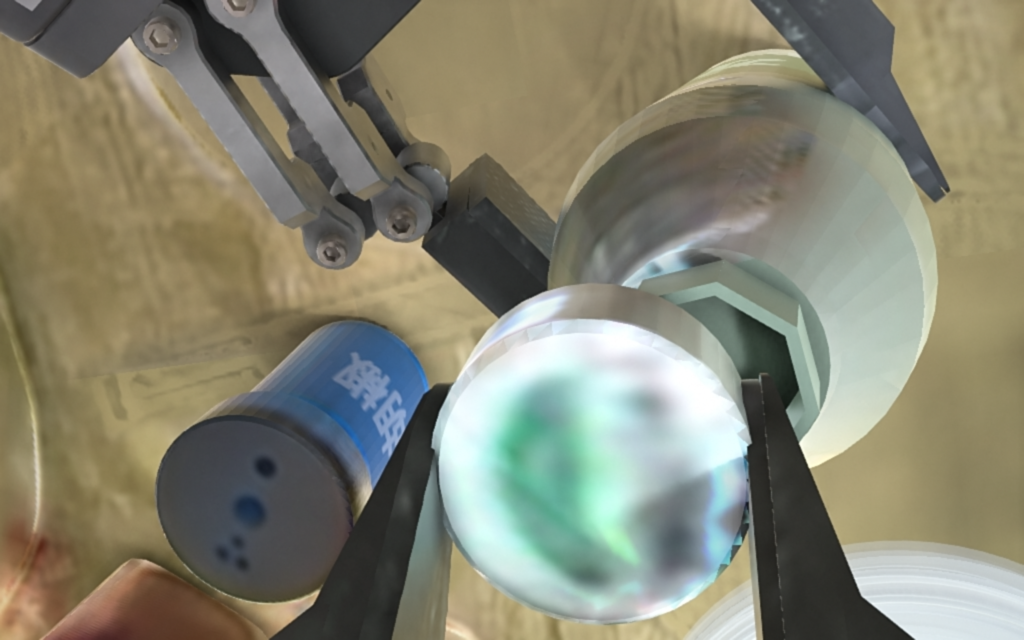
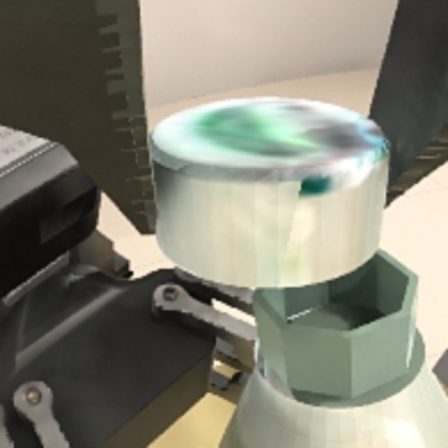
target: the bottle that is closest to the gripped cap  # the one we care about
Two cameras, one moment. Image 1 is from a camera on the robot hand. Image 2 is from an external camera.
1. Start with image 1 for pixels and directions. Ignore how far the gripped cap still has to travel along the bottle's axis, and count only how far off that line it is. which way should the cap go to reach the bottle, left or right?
right
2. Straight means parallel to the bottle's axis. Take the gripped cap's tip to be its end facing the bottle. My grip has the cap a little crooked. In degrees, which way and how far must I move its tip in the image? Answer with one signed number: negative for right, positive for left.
-5.7°
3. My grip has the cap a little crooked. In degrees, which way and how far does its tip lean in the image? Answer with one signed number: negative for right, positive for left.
5.7°
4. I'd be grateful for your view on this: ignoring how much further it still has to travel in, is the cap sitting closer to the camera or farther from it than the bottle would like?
farther
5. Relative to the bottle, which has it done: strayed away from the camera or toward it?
away
